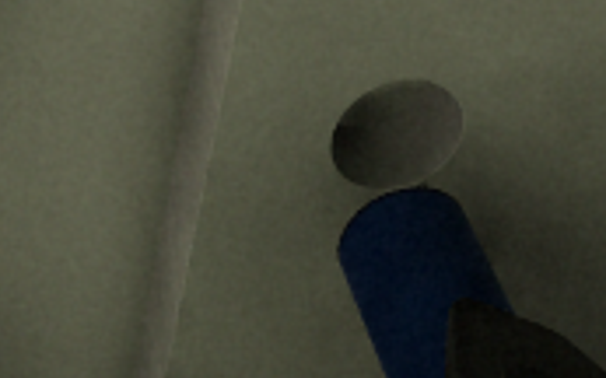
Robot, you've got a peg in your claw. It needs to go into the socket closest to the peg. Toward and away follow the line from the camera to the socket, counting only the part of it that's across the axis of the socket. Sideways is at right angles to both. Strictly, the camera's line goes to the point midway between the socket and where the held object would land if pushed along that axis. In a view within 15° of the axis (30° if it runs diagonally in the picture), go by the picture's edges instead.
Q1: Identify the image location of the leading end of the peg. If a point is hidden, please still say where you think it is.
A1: (401, 236)

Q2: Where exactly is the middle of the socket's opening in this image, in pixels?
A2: (398, 136)

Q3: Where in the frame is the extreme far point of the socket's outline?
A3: (417, 182)

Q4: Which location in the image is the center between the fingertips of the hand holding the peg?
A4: (476, 376)

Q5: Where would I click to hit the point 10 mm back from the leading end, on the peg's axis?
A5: (427, 294)

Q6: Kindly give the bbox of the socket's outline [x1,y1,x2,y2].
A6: [332, 81, 463, 189]

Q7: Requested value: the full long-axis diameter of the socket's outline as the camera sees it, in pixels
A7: 137

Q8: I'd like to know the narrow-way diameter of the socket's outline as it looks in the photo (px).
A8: 100

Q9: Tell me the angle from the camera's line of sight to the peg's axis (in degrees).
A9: 45.1

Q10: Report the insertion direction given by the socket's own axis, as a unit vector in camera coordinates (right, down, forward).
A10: [-0.24, -0.66, 0.71]

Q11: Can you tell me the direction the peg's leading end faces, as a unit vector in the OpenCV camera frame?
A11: [-0.25, -0.65, 0.72]

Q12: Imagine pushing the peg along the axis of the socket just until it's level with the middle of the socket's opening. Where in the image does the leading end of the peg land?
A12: (353, 125)

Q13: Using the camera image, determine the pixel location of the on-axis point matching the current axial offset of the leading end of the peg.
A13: (448, 247)

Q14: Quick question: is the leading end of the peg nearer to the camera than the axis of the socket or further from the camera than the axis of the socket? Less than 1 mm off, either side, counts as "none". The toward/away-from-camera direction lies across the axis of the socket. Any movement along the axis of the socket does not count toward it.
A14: Nearer

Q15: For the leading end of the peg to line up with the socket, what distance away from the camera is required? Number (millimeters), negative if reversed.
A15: 4.8

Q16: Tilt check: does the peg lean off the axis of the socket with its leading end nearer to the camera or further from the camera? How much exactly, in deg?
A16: 0.2 deg further

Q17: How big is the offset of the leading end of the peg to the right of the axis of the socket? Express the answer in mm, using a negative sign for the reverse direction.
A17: -4.6

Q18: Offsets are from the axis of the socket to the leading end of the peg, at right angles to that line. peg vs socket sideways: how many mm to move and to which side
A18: 4.6 mm, right

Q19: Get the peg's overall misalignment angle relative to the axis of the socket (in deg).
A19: 0.8
